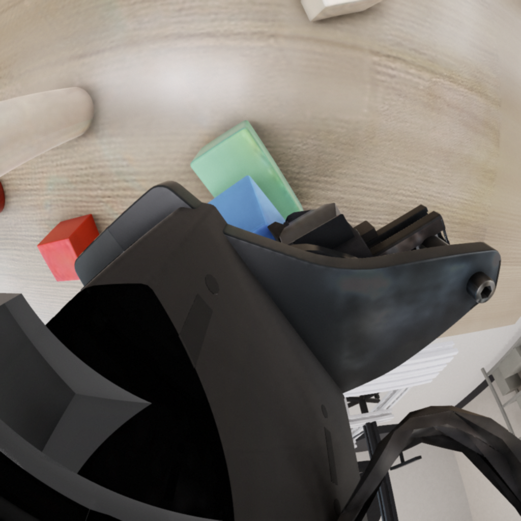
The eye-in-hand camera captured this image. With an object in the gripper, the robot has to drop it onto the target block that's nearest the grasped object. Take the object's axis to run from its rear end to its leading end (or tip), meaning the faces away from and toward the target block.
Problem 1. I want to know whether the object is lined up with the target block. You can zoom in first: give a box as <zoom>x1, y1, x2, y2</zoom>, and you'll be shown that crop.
<zoom>110, 80, 410, 380</zoom>
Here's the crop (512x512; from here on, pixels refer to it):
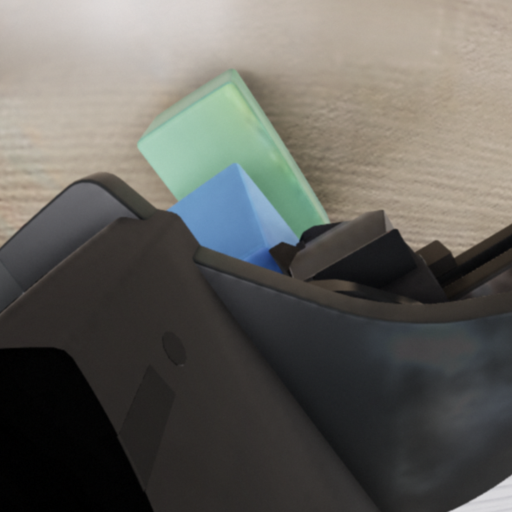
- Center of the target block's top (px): [246, 204]
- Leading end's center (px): [257, 273]
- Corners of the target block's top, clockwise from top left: [132, 144], [233, 78], [345, 260], [256, 306]
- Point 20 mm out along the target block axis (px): [247, 240]
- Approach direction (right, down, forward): [-0.04, -0.59, 0.80]
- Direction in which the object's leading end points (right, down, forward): [-0.20, -0.70, 0.69]
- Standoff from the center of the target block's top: 1.40 cm
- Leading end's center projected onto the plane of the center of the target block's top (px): [255, 246]

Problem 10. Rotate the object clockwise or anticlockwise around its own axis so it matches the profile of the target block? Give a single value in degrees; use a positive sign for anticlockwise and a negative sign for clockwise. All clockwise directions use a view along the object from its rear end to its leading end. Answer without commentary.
-1.2

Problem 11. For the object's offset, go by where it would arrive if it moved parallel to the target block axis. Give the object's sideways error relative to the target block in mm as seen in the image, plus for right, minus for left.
+1.9 mm

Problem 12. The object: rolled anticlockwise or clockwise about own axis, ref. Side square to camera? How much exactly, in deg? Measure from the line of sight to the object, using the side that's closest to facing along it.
18.6° anticlockwise

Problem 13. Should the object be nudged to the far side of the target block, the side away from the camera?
No

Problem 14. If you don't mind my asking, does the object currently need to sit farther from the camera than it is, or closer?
closer

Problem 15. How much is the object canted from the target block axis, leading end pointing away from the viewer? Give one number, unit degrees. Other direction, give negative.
-9.2

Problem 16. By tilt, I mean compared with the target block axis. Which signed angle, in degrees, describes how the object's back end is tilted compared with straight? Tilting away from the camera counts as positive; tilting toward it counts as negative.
+9.2°

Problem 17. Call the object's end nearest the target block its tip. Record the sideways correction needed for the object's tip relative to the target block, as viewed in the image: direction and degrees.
Right, 8.9°

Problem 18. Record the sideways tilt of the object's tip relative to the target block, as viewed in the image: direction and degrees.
Left, 8.9°
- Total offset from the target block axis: 1.27 cm
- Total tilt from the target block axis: 12.7°
